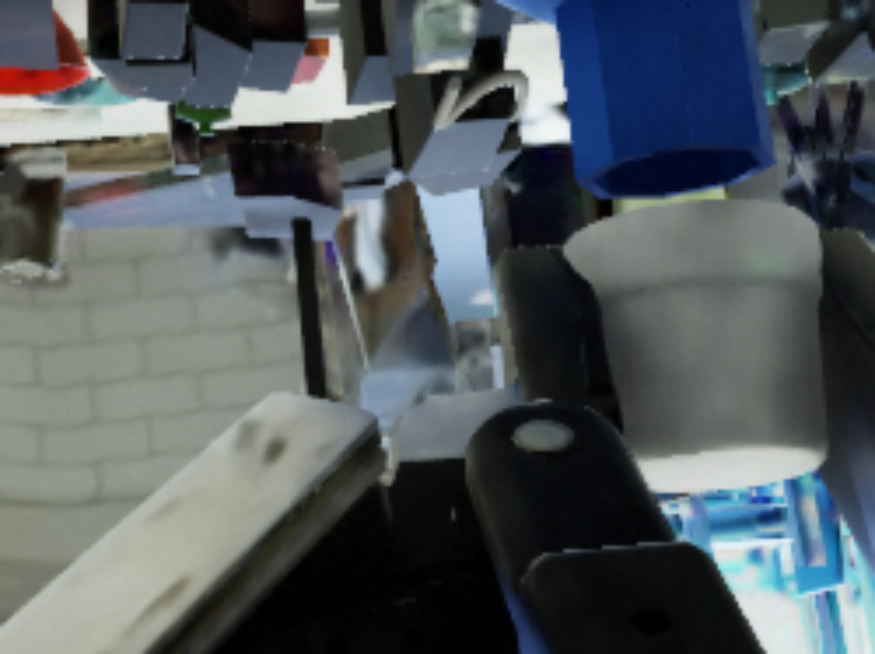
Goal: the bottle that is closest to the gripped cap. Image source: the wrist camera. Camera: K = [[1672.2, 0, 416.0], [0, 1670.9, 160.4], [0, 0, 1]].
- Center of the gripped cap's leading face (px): (687, 242)
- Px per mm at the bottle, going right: 10.0
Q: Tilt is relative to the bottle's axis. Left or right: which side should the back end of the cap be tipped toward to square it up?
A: Right
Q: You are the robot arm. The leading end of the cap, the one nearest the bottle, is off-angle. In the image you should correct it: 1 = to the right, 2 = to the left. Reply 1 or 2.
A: 2
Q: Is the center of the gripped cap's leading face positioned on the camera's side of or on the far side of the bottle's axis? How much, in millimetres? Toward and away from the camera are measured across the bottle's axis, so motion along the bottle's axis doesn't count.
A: Camera's side, 0.1 mm
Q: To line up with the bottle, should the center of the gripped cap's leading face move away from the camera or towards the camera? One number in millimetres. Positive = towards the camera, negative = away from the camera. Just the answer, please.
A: -0.1
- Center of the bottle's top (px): (676, 172)
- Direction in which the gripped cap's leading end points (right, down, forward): [-0.05, -0.93, 0.37]
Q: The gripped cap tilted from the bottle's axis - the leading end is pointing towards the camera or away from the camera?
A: Away
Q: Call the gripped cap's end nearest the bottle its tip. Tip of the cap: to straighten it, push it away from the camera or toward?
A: Toward
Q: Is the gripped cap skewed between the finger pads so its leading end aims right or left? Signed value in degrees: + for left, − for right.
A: -1
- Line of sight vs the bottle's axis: 76°
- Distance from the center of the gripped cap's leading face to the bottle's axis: 0.2 mm
